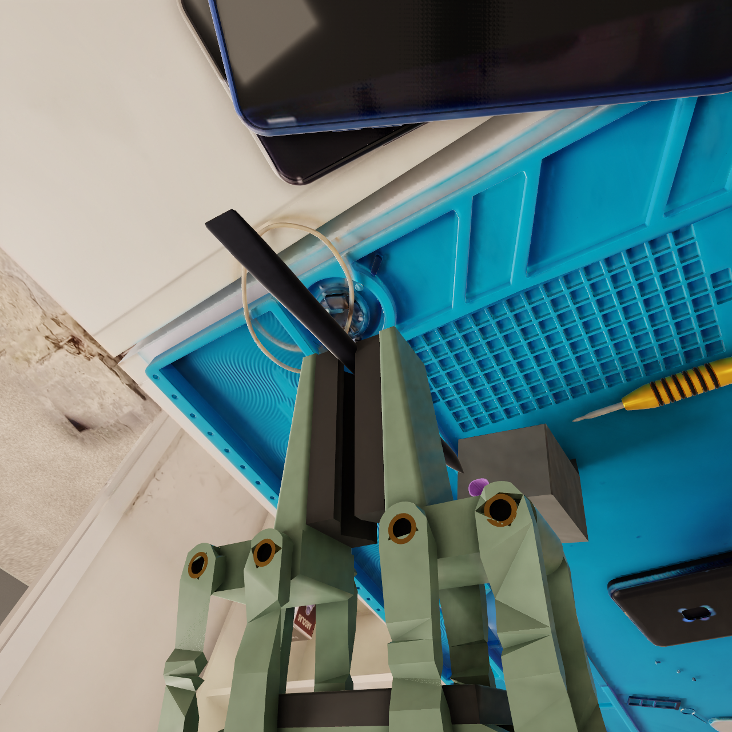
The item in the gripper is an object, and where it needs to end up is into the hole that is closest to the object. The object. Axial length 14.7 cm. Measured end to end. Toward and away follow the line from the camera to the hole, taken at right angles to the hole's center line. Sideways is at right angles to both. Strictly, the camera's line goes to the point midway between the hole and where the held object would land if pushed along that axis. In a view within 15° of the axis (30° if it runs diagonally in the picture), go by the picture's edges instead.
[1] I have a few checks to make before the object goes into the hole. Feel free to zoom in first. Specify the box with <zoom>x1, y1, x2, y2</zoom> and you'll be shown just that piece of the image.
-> <zoom>430, 430, 530, 530</zoom>
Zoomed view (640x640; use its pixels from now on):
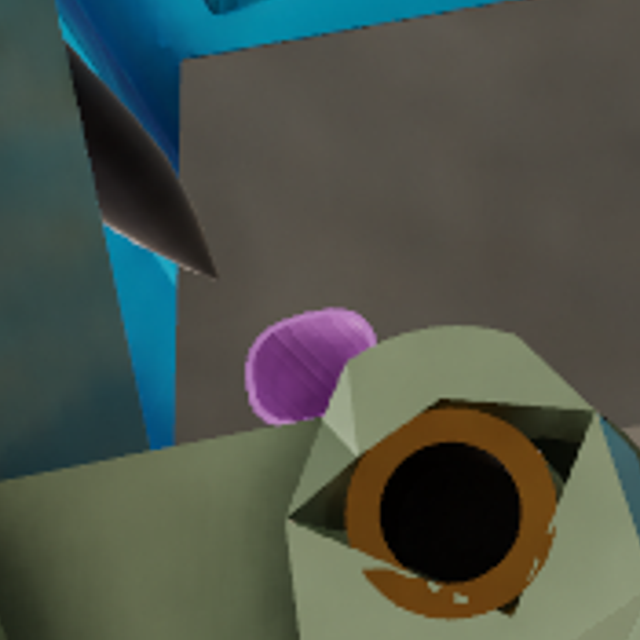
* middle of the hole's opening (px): (311, 367)
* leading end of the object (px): (214, 276)
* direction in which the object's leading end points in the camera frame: [0.48, 0.51, 0.71]
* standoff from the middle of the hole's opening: 19.4 mm
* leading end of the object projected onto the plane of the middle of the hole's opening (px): (332, 396)
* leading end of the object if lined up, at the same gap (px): (193, 246)
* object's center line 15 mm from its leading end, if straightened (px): (113, 173)
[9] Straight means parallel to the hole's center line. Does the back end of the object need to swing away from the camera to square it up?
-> Yes
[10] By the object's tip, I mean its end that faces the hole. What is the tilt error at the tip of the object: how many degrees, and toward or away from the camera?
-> 6° away from the camera
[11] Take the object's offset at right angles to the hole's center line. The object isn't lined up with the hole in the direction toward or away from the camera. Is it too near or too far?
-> Too near
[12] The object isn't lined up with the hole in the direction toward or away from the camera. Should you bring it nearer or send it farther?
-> Farther
